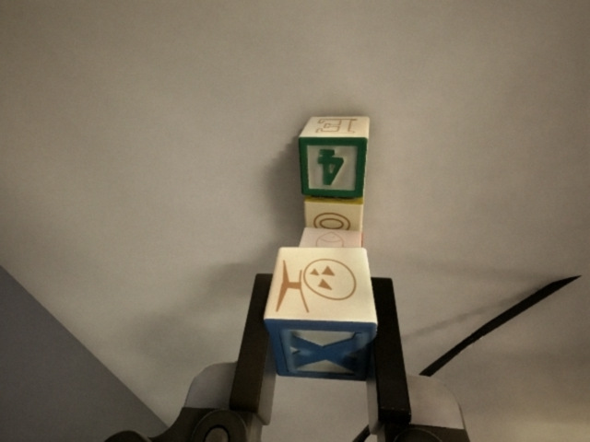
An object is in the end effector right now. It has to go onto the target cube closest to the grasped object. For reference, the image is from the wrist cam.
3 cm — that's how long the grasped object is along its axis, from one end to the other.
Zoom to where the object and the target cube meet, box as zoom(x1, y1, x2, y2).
zoom(240, 110, 470, 340)
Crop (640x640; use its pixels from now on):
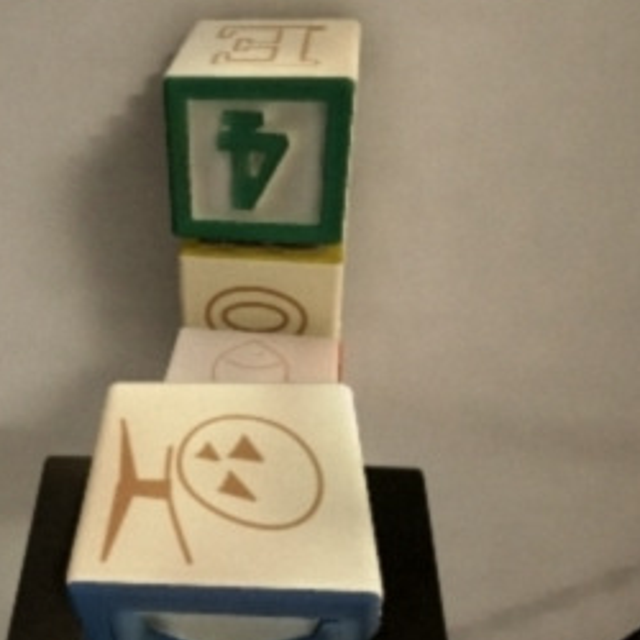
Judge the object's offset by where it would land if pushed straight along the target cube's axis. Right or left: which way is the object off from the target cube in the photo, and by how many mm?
Right, 1 mm
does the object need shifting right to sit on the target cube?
no
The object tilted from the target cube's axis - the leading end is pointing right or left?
Left
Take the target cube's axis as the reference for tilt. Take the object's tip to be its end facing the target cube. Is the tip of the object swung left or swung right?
It's swung left.
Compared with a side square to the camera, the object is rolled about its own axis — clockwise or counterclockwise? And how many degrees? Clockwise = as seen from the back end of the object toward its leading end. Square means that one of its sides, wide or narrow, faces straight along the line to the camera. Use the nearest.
3.6° counterclockwise
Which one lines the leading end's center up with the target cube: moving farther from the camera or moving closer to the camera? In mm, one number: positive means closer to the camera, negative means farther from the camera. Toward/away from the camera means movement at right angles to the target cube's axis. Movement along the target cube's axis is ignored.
-5
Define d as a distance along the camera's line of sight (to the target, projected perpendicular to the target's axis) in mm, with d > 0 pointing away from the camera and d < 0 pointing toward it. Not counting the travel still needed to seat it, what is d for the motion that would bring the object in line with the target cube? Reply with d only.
5
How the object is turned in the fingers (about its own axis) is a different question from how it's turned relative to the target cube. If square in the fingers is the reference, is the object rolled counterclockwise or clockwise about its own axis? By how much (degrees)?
2.0° counterclockwise
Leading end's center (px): (231, 463)
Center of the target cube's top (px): (258, 294)
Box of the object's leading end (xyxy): [108, 378, 352, 539]
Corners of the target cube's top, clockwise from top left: (175, 253), (344, 261), (339, 334), (180, 324)
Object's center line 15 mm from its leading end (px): (228, 556)
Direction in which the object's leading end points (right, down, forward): [0.11, -0.57, 0.81]
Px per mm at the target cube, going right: 5.5
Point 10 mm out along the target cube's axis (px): (251, 327)
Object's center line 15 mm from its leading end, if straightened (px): (214, 555)
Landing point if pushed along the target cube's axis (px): (267, 273)
